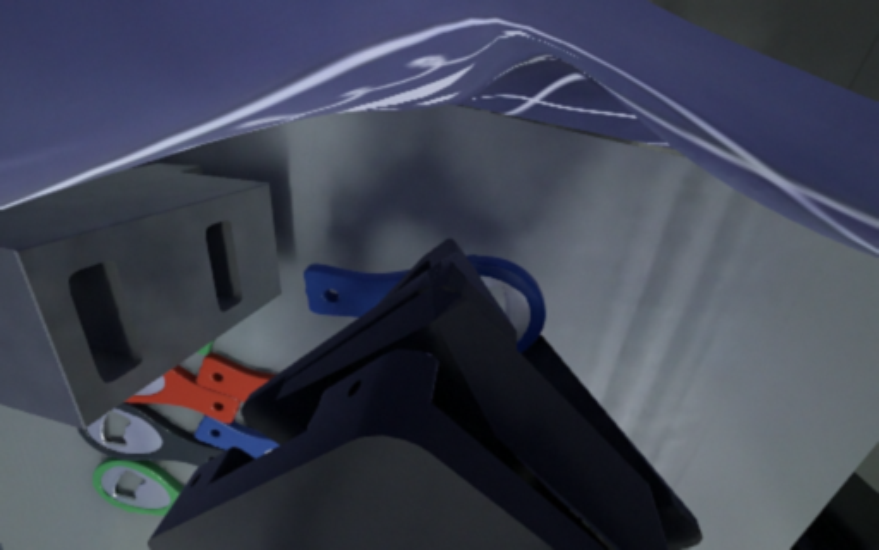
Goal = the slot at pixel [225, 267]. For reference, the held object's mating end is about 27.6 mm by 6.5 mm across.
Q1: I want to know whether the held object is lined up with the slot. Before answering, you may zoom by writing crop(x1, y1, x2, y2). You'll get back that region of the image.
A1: crop(170, 140, 420, 390)
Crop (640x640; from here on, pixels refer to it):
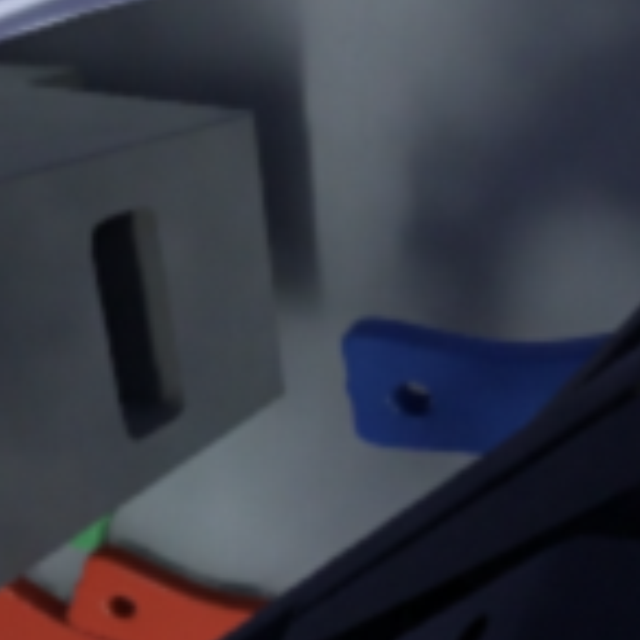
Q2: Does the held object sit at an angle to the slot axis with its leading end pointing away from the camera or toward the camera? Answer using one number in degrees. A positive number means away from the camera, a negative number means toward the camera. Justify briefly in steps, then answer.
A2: Leading end at (349, 379)
20 mm back along its center line: (471, 397)
If it were straight, that would be at (465, 399)
The difference has a component of 6.4 px away from the camera
At about 2.63 px/mm, that's 6.4 / 2.63 = 2.4 mm
Its tail end leans asin(2.4 / 20) = 7° that way, so its leading end points toward the camera
Final answer: -7
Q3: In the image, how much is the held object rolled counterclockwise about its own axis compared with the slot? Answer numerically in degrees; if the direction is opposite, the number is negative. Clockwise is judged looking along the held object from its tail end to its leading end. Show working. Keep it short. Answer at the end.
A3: Across its leading end, its midline runs from (341, 325) to (357, 429)
Matched to the slot, that would run from (346, 319) to (352, 436)
So it's rolled about 11° counterclockwise
Final answer: 11
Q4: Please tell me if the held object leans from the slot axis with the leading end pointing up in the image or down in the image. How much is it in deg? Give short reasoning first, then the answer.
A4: Leading end at (349, 379)
20 mm back along its center line: (471, 397)
If it were straight, that would be at (465, 399)
The difference has a component of 3.6 px up in the image
At about 6.45 px/mm, that's 3.6 / 6.45 = 0.6 mm
Its tail end leans asin(0.6 / 20) = 2° that way, so its leading end points down in the image
Final answer: down, 2°
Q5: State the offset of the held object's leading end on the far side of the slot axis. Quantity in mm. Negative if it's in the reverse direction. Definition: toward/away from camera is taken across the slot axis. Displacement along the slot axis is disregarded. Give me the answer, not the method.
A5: 21.5
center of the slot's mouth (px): (140, 326)
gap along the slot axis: 21.4 mm
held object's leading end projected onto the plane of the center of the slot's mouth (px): (232, 358)
